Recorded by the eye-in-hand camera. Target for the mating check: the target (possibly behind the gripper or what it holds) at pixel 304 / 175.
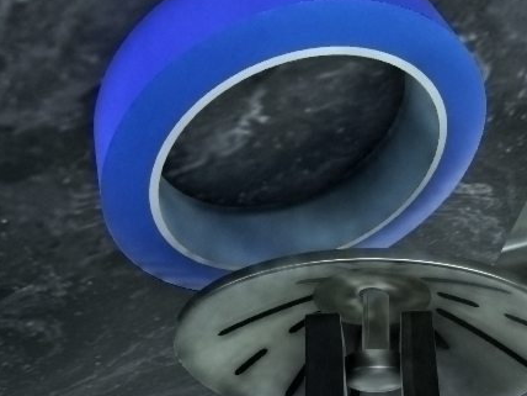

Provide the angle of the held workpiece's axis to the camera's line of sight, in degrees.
61 degrees
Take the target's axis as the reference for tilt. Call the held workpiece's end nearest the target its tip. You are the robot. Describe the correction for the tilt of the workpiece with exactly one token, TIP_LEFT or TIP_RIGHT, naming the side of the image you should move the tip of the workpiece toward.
TIP_LEFT
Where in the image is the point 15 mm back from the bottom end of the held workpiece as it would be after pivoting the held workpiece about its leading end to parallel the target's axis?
(396,348)
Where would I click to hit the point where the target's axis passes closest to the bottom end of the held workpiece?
(356,296)
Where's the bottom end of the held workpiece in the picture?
(371,292)
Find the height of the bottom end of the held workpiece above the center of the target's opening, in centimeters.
3.87 cm
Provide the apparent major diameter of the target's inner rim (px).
295 px
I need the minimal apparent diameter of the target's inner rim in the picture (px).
193 px
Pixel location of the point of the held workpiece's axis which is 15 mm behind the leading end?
(371,352)
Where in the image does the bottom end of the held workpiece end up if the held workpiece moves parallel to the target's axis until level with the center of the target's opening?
(318,172)
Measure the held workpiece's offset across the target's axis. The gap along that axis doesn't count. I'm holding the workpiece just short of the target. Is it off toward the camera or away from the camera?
It's off away from the camera.
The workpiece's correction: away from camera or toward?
Toward the camera.
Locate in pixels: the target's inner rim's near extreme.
(258,71)
